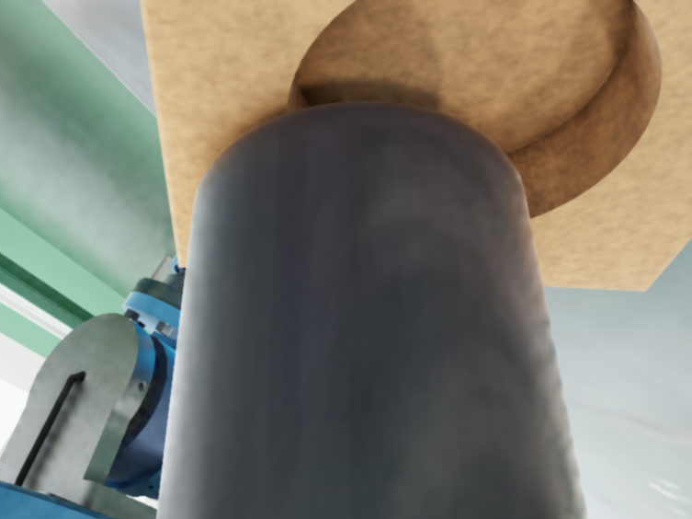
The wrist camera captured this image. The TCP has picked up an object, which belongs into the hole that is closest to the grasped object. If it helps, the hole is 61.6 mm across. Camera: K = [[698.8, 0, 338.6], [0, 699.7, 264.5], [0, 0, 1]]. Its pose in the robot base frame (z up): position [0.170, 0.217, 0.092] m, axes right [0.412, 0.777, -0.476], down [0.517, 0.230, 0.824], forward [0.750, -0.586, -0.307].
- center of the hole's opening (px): [468, 123]
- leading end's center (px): [358, 203]
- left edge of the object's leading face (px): [208, 218]
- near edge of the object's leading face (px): [335, 96]
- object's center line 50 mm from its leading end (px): [368, 473]
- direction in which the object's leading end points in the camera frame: [-0.02, -0.87, 0.50]
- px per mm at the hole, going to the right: 6.0
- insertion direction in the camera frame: [-0.01, -0.82, 0.57]
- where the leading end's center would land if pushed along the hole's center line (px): [357, 192]
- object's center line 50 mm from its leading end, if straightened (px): [366, 465]

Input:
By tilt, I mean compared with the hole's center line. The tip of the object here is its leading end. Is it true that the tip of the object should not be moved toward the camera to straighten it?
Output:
Yes

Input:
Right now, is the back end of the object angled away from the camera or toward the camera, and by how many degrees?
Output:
Away from the camera, 5 degrees

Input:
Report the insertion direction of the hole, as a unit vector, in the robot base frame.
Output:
[0.00, -0.53, -0.85]

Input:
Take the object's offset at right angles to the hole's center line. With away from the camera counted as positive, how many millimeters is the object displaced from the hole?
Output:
15 mm

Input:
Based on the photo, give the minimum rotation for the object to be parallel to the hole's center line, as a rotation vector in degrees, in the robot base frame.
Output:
[-2, -4, 3]

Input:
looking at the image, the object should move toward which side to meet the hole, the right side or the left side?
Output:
the right side

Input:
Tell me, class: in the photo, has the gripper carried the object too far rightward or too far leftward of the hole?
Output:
It has carried it too far leftward.

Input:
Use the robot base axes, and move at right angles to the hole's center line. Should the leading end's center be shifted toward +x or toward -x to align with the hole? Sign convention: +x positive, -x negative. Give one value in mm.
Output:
-9
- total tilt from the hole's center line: 5°
